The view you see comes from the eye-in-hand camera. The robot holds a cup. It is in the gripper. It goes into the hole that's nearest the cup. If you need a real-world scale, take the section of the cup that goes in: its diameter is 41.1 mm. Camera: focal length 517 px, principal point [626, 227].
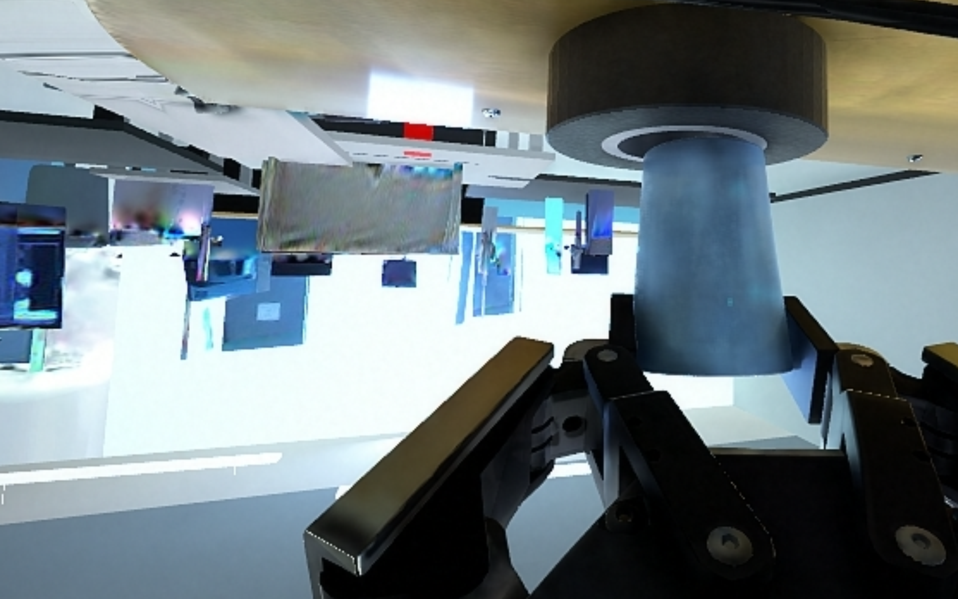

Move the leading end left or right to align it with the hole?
left

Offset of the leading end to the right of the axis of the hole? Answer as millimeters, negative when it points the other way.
6.3

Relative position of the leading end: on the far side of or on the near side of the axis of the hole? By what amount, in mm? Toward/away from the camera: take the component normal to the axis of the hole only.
Hard to tell from this view: probably between 0.0 mm and 11.0 mm to the far side. I'd look again from closer, or from another side.

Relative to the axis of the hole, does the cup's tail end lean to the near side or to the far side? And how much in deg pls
near side, 4°

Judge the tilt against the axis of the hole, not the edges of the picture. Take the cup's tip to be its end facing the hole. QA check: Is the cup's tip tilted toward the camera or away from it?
The tip is tilted 4° away from the camera.

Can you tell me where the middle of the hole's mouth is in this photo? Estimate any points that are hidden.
[682, 147]

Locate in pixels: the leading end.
[702, 154]

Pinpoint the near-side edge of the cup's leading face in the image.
[703, 135]

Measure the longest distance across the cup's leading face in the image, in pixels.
121 px

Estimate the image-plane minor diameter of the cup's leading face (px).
35 px

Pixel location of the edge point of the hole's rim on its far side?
[683, 161]

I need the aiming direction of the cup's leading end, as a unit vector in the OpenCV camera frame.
[0.00, -0.99, 0.15]

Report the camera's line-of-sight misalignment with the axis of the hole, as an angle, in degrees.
77°

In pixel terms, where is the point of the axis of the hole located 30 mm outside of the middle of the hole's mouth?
[681, 242]

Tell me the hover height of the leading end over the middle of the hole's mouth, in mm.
1.9 mm

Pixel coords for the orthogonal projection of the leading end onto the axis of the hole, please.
[682, 153]

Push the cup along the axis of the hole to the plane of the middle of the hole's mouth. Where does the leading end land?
[702, 149]
